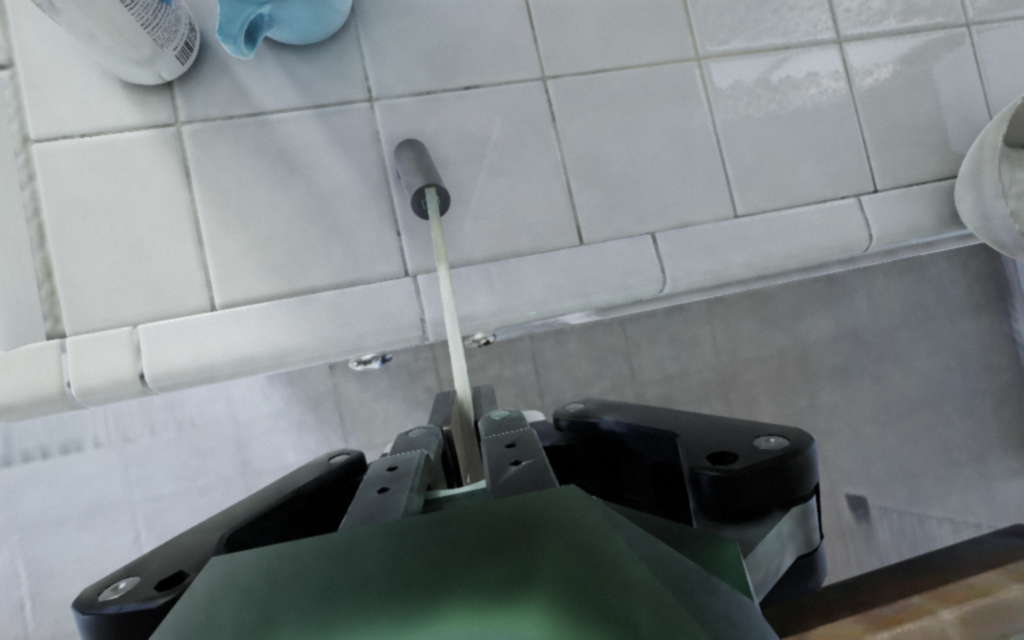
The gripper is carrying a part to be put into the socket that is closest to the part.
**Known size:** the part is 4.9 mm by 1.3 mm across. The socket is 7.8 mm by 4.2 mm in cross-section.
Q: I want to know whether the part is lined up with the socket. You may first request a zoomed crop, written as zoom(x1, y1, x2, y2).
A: zoom(380, 140, 480, 240)
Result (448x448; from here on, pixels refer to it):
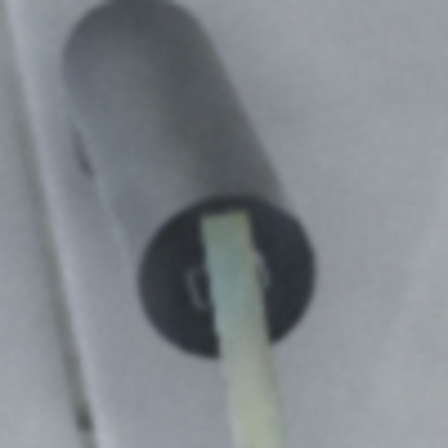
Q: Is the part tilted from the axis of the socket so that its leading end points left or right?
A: Right
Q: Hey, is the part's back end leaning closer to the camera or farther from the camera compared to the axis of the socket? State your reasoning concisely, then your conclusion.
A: Leading end at x=224, y=219
30 mm back along its center line: x=252, y=391
If it were straight, that would be at x=282, y=351
The difference has a component of 27.6 px farther from the camera
At about 9.07 px/mm, that's 27.6 / 9.07 = 3.0 mm
Its back end leans asin(3.0 / 30) = 6° that way, so its leading end points closer to the camera
=> Farther
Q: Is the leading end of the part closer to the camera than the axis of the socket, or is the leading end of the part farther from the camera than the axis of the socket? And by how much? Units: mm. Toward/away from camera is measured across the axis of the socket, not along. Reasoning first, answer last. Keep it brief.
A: Leading end at x=224, y=219, socket at x=228, y=279
Gap along the axis ≈ 4.5 mm
Pushed straight in, it lands at x=217, y=201
Its miss has a component of 75.9 px closer to the camera
Scale that way ≈ 8.48 px/mm
Offset = 75.9 / 8.48 = 9.0 mm
=> 9.0 mm closer
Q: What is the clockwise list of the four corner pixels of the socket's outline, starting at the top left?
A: x=188, y=274, x=256, y=251, x=267, y=284, x=200, y=307
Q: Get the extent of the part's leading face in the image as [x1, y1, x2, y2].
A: [200, 210, 248, 228]
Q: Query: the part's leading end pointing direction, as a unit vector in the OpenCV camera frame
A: [-0.19, -0.72, 0.66]
